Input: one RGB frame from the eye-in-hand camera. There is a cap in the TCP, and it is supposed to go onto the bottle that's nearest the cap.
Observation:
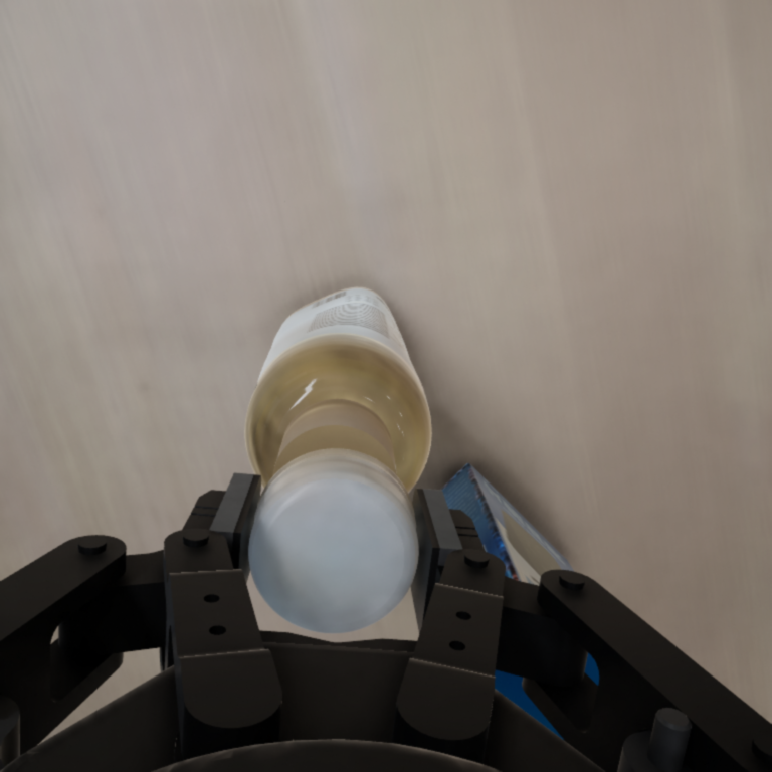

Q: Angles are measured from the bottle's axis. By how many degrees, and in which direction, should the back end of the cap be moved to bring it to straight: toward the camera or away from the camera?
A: 5°, away from the camera

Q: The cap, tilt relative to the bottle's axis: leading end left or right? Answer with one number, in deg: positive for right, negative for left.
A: 0

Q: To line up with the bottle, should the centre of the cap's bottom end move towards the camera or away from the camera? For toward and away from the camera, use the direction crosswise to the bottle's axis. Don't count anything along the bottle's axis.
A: Towards

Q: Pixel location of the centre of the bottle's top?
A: [335, 484]

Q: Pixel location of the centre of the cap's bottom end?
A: [335, 525]

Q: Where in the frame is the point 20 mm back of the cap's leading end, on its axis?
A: [334, 556]

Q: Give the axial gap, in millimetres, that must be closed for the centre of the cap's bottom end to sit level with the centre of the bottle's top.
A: 19 mm

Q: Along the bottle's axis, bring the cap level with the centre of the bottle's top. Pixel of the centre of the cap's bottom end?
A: [337, 495]

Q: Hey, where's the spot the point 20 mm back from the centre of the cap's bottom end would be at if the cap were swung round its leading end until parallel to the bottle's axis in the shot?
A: [332, 564]
